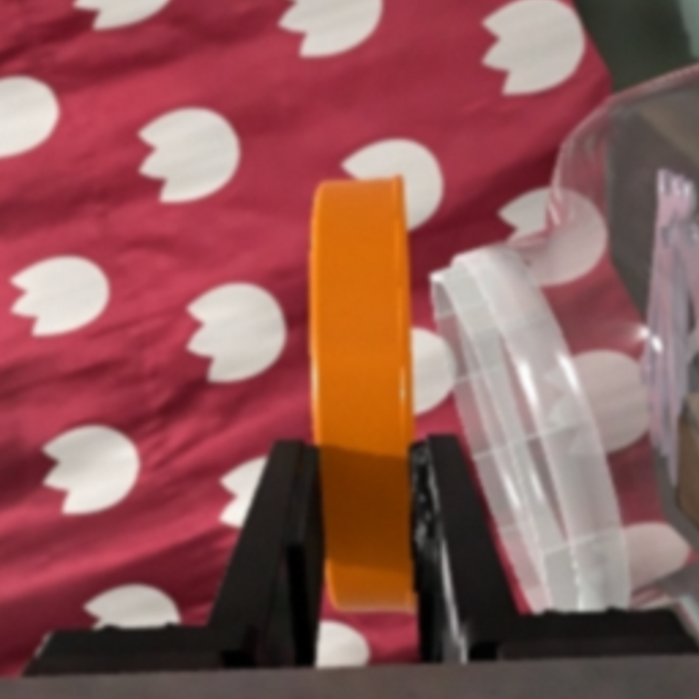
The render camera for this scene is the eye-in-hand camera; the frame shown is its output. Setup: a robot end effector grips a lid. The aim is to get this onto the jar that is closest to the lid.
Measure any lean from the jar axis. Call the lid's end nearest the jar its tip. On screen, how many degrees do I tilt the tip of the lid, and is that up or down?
16°, up

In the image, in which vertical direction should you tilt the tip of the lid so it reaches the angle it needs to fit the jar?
Up

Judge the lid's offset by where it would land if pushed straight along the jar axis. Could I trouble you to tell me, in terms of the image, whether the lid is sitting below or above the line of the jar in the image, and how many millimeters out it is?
Above, 21.0 mm

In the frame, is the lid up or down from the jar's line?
It's up from the line in the frame.

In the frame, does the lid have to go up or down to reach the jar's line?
It has to go down in the frame.
